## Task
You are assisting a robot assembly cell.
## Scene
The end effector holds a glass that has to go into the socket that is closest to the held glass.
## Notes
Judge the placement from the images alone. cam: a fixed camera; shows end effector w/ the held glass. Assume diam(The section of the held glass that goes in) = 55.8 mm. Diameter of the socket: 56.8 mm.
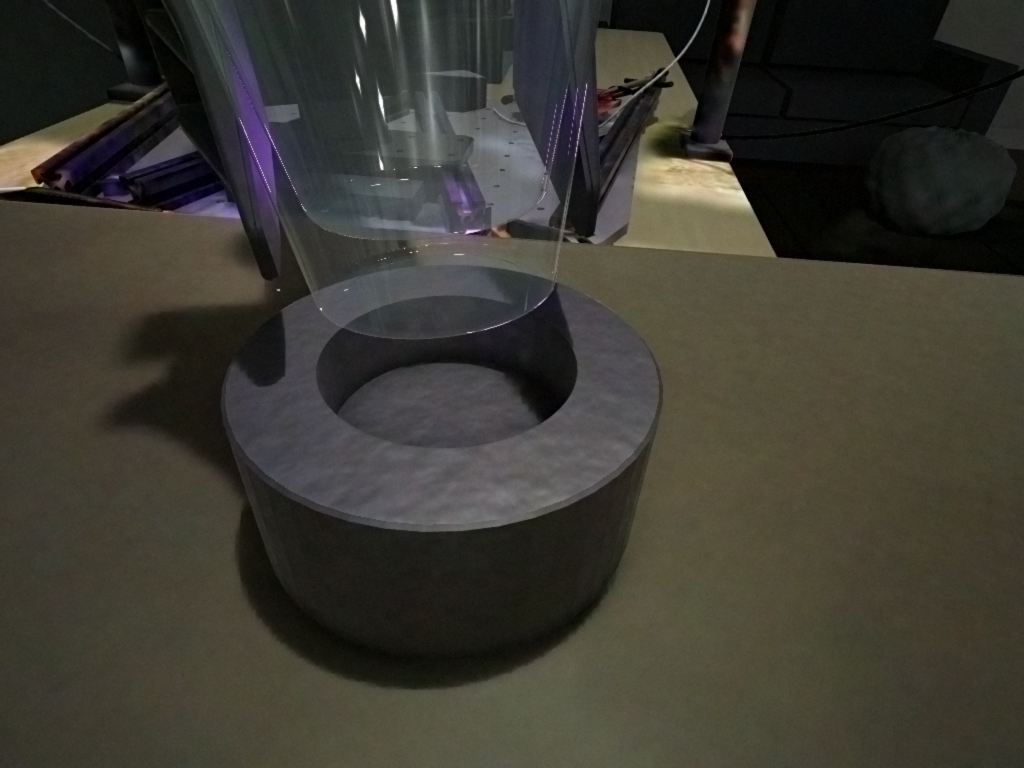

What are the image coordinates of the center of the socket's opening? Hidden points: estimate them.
x=449, y=358
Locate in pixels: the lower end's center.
x=438, y=288
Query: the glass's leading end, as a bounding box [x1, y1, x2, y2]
[317, 248, 555, 343]
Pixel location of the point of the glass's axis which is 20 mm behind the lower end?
x=426, y=191
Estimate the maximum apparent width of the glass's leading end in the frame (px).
239
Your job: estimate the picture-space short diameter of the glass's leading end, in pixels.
91
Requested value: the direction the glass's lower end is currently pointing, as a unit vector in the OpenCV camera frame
[0.05, 0.85, 0.52]
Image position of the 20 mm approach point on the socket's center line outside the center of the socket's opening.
x=447, y=277
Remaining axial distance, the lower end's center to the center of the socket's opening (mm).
15 mm
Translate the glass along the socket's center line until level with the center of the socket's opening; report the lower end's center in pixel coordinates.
x=440, y=347
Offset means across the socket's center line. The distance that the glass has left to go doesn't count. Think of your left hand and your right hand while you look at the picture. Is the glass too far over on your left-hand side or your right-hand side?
It's too far over on the left-hand side.
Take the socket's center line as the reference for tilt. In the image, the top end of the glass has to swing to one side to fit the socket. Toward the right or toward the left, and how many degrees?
Toward the right, 4°
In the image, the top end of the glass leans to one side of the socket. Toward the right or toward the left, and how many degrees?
Toward the left, 4°
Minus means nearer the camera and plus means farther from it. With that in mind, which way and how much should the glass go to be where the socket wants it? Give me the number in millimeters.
-5 mm
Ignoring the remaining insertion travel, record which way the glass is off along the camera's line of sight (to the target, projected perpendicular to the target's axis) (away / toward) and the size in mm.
Away, 5 mm
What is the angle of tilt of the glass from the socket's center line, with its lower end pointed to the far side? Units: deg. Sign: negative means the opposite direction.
-7
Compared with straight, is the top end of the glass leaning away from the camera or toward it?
Away
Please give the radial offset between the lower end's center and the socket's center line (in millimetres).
5
